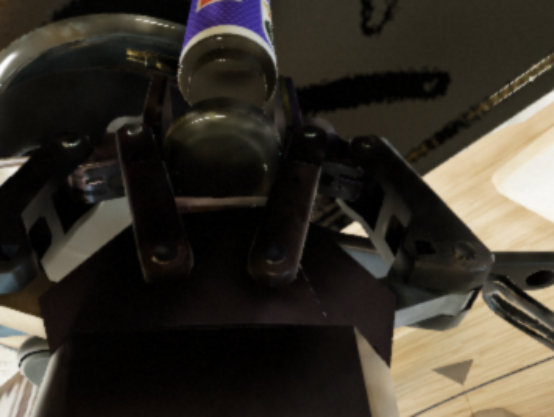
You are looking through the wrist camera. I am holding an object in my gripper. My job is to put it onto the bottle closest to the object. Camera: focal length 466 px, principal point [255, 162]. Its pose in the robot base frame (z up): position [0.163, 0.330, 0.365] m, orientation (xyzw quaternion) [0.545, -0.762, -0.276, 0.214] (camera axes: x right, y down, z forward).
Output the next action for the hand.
Swing the object's tail end 17 deg to the far side, pivoting on its leading end. Move the object 1 mm right and 2 mm to the near side. Then push it straight on.
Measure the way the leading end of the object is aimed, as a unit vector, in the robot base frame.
[-0.28, 0.11, -0.96]
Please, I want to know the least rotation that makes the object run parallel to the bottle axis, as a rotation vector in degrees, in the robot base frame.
[-6, -16, 0]
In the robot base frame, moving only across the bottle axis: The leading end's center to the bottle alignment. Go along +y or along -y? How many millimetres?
-y, 1 mm
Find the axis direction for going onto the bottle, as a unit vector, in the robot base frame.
[0.00, 0.00, -1.00]
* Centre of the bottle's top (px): [227, 94]
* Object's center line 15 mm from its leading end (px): [222, 170]
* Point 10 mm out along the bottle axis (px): [226, 107]
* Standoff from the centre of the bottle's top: 38 mm
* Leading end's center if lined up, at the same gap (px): [225, 149]
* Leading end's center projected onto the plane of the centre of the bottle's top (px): [225, 98]
